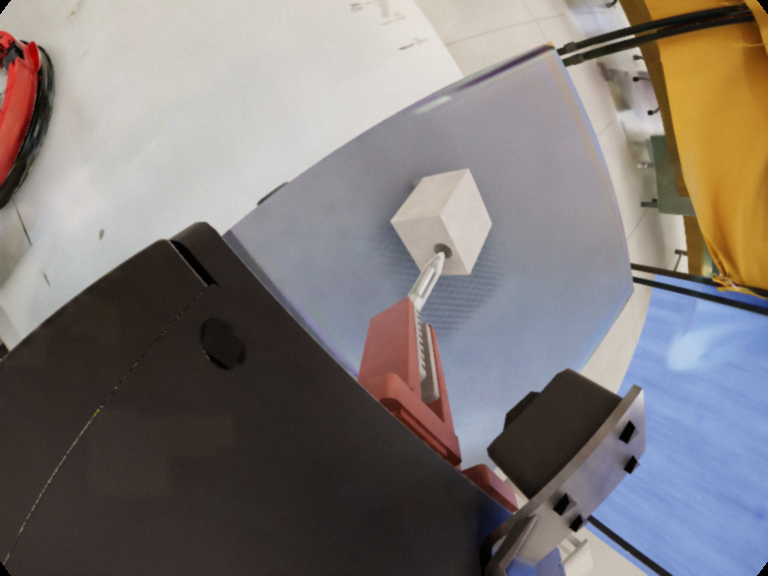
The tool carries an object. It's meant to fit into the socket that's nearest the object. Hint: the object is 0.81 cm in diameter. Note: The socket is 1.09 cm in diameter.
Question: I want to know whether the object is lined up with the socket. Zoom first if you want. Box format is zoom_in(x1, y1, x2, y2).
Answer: zoom_in(380, 210, 490, 320)
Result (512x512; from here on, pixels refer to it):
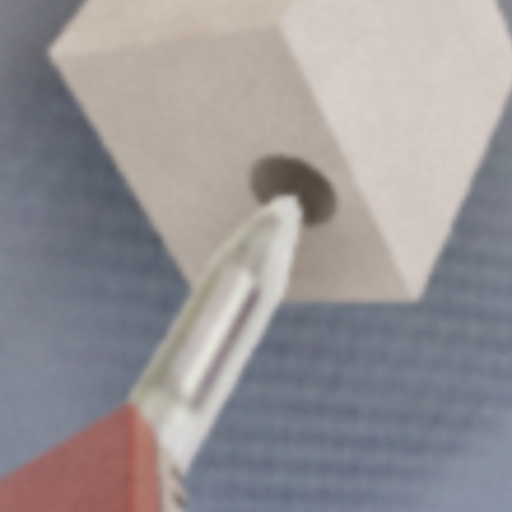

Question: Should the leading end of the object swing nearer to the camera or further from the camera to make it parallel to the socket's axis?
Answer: Nearer

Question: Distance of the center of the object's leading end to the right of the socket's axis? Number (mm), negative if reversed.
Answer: 0
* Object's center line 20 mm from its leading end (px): (224, 317)
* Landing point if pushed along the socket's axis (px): (310, 164)
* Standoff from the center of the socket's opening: 6 mm
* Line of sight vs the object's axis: 44 deg
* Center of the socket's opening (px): (292, 191)

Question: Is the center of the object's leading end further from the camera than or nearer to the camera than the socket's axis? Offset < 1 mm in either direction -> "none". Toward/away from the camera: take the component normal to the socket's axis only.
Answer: Nearer

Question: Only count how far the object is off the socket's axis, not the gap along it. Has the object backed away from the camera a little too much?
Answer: No
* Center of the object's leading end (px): (292, 198)
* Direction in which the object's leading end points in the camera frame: [0.46, -0.67, 0.58]
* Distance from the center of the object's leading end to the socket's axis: 6 mm
